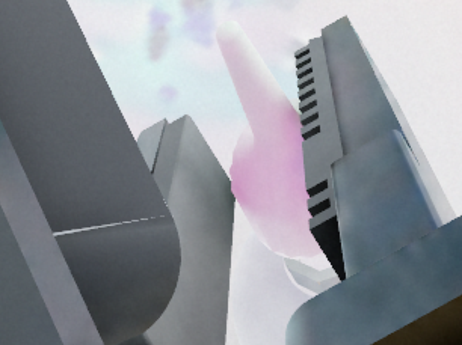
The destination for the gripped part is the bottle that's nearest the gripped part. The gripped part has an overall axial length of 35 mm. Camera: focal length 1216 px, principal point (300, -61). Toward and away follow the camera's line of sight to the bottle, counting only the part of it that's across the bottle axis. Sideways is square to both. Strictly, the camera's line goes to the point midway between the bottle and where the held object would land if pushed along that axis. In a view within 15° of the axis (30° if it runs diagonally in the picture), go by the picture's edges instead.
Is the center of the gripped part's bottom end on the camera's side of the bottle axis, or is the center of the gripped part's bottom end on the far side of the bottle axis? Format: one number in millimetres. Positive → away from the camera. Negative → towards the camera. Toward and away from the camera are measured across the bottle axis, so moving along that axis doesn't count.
-1.6

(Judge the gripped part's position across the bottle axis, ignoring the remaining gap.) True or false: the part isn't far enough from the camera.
True

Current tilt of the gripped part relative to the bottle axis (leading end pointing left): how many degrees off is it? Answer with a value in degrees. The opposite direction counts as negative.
-0.6

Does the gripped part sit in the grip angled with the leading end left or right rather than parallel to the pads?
left

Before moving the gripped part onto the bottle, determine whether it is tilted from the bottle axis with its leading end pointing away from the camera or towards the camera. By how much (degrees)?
towards, 7.0°
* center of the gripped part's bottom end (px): (313, 200)
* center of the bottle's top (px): (323, 234)
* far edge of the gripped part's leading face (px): (288, 151)
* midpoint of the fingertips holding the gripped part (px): (268, 118)
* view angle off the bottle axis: 25.4°
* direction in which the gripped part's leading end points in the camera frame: [0.28, 0.65, 0.70]

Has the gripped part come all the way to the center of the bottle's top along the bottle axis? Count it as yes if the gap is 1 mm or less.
no
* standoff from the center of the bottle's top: 13.2 mm
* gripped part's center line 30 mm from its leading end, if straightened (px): (252, 81)
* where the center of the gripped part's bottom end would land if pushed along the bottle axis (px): (334, 241)
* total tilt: 7.1°
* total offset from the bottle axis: 1.8 mm
